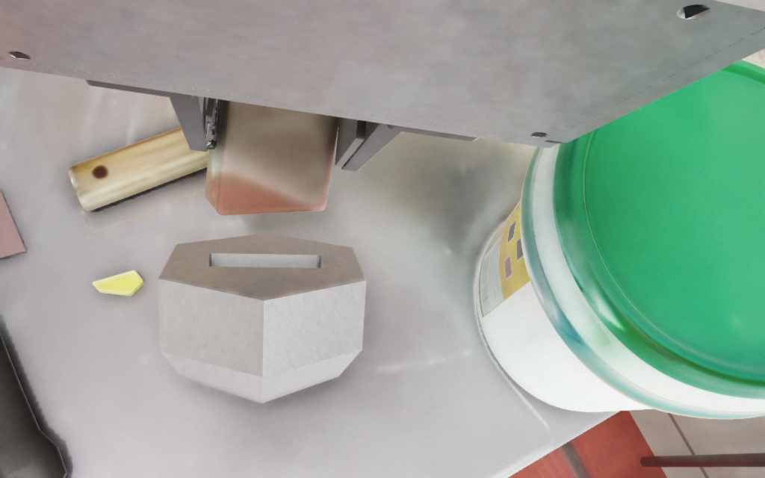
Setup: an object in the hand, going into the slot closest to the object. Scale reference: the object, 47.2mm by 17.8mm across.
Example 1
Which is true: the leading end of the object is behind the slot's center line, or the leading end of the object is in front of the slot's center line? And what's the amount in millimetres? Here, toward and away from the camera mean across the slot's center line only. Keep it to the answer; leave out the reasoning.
0 mm

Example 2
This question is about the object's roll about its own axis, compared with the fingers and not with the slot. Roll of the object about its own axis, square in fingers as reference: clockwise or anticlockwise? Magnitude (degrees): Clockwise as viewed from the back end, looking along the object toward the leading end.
anticlockwise, 21°

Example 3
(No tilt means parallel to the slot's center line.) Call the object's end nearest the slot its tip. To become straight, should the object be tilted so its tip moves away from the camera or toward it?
It should be tilted so its tip moves toward the camera.

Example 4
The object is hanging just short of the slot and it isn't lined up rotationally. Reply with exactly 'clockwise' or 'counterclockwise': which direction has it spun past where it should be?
counterclockwise

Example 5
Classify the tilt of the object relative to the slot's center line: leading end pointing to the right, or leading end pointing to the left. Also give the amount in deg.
left, 5°
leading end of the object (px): (265, 206)
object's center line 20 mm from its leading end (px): (271, 160)
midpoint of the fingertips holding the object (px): (279, 125)
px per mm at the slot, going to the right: 2.4
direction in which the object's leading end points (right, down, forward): [-0.18, 0.91, 0.38]
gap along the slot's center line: 23 mm
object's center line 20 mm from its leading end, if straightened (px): (266, 158)
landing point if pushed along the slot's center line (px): (264, 260)
